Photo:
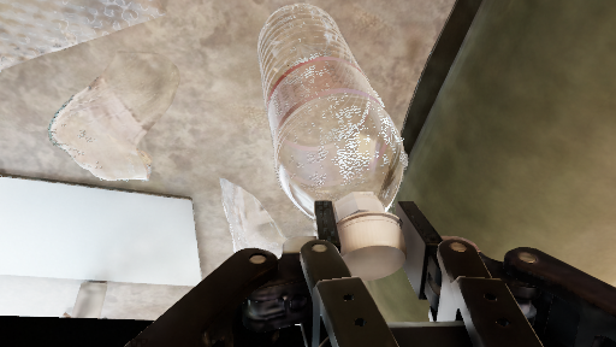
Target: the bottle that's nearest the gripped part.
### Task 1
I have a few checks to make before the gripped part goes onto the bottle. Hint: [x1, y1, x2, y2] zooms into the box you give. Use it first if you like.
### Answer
[290, 150, 430, 290]
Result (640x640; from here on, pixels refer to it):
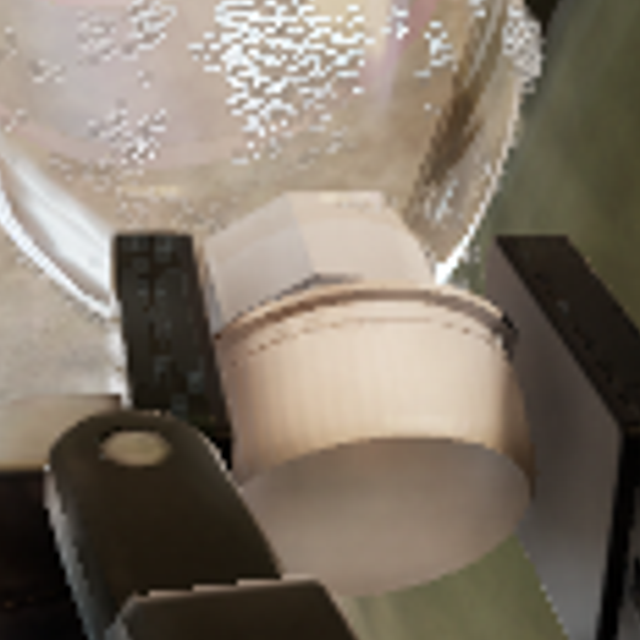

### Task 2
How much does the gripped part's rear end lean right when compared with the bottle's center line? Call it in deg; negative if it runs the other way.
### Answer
-5.5

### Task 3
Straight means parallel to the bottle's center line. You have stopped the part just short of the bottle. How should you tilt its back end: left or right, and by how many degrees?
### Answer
Right, 5.5°

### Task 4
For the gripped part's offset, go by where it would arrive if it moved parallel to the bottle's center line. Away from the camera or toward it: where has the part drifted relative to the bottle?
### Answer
Toward it

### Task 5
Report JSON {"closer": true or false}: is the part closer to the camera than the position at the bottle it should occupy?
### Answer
{"closer": true}

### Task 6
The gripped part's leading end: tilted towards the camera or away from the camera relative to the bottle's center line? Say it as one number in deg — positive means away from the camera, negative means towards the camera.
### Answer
-6.0

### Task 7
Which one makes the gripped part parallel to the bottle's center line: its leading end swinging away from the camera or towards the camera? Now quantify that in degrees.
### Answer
6.0° away
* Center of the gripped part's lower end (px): x=344, y=380
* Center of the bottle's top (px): x=326, y=361
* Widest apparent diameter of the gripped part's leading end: 354 px
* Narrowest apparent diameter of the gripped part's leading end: 185 px
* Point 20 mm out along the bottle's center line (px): x=383, y=533
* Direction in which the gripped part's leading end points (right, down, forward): [-0.09, -0.74, 0.66]
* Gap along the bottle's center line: 11.2 mm
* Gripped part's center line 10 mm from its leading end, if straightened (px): x=375, y=470
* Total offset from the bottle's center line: 10.8 mm
